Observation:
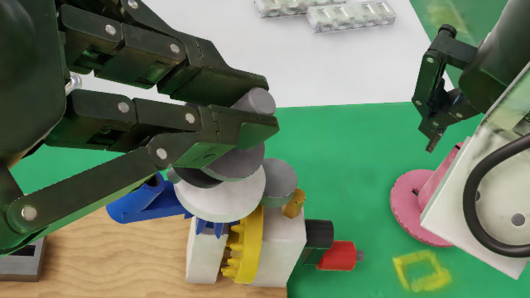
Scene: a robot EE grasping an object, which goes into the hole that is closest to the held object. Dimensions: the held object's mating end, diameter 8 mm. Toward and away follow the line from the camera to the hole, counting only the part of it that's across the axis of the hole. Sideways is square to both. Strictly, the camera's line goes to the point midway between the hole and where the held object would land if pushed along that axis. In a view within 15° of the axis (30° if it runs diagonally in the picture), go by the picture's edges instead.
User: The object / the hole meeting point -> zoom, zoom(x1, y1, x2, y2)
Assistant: zoom(120, 130, 220, 230)
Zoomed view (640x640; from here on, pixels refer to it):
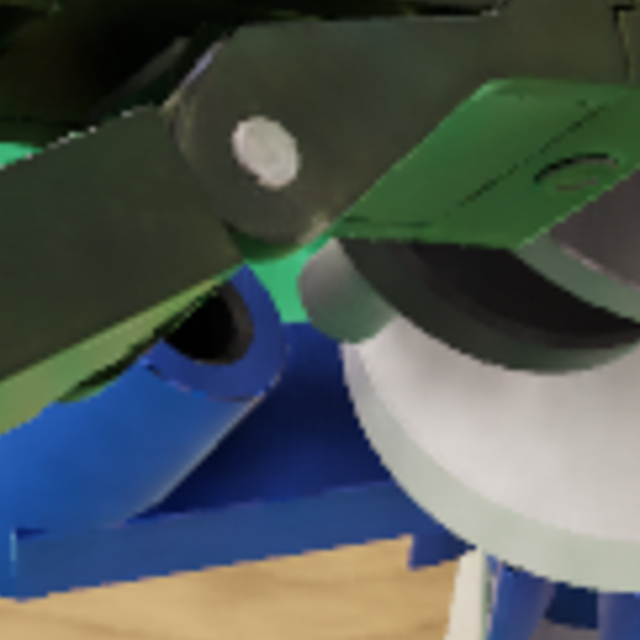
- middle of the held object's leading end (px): (338, 300)
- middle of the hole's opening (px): (195, 310)
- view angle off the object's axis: 38°
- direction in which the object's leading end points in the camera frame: [-0.58, 0.43, 0.69]
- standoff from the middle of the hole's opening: 5.4 mm
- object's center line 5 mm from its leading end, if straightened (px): (372, 264)
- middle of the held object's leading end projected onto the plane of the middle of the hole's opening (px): (302, 339)
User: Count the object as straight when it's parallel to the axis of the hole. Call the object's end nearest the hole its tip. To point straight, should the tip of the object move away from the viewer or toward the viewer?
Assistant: toward
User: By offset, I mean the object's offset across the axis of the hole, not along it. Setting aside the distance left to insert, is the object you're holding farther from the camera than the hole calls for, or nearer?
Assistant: Farther
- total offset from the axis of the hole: 9.7 mm
